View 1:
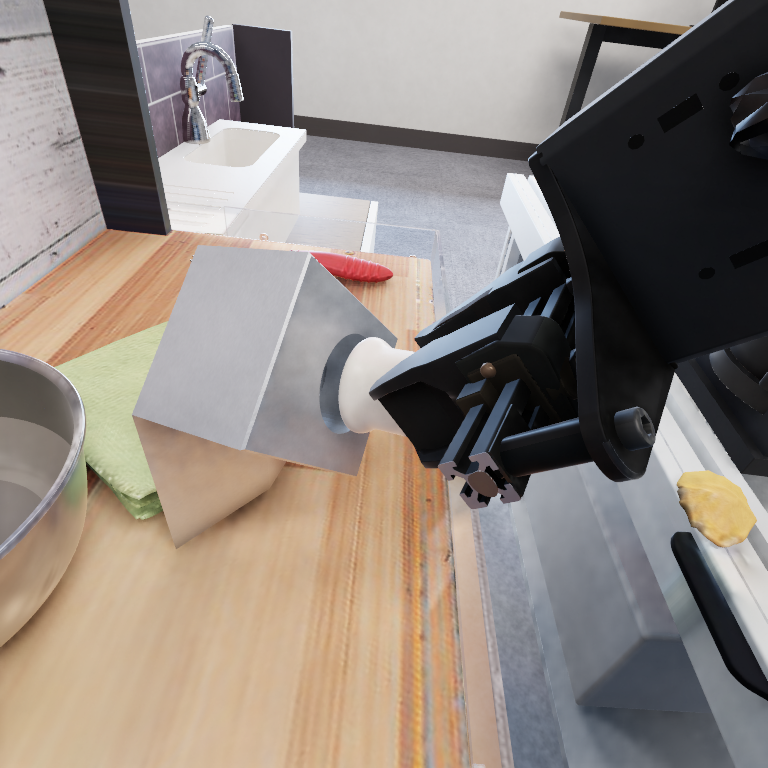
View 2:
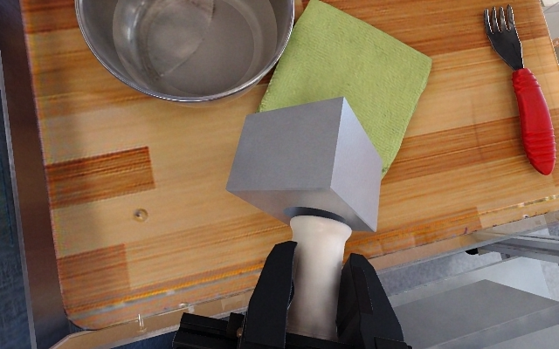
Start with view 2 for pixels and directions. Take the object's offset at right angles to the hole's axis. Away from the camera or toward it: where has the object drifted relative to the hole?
Away from it

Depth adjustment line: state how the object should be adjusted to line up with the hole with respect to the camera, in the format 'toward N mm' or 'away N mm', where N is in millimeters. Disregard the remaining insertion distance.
toward 3.6 mm

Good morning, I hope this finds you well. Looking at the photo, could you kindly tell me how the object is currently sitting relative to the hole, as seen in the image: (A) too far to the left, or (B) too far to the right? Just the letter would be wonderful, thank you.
B

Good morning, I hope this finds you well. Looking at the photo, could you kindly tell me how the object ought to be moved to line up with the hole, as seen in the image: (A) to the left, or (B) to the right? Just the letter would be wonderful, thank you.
A

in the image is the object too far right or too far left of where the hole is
too far right
